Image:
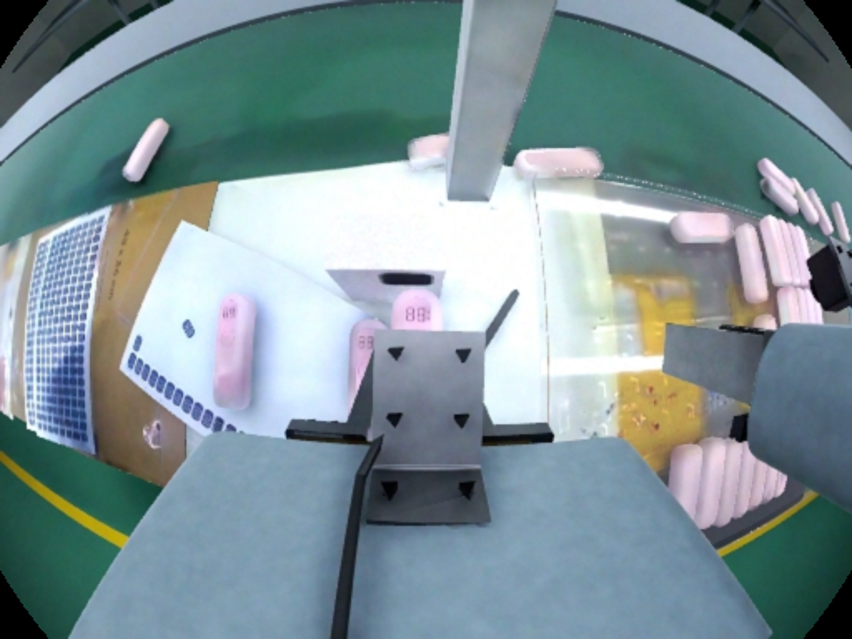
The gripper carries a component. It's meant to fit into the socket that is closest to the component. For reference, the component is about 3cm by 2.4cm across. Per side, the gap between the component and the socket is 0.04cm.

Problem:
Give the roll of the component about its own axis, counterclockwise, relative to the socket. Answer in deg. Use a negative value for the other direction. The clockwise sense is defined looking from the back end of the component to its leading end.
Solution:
-5
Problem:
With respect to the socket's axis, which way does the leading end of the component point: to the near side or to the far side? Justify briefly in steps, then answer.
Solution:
If it were straight, the component would be seen about 76° from end-on
It's seen about 68° from end-on
Its back end leans 76 - 68 = 8° to the near side, so its leading end points to the far side
Final answer: far side
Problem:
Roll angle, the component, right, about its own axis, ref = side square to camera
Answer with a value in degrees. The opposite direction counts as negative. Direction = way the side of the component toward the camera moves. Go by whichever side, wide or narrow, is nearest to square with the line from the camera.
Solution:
3
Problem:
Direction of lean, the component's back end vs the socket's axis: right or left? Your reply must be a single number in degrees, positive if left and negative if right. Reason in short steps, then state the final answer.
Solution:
Leading end at (417, 292)
20 mm back along its center line: (416, 323)
If it were straight, that would be at (416, 324)
The difference has a component of 0.0 px left
At about 1.64 px/mm, that's 0.0 / 1.64 = 0.0 mm
Its back end leans asin(0.0 / 20) = 0° that way
Final answer: 0
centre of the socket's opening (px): (406, 279)
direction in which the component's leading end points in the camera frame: [0.02, -0.95, 0.30]
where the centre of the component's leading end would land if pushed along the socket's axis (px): (417, 280)
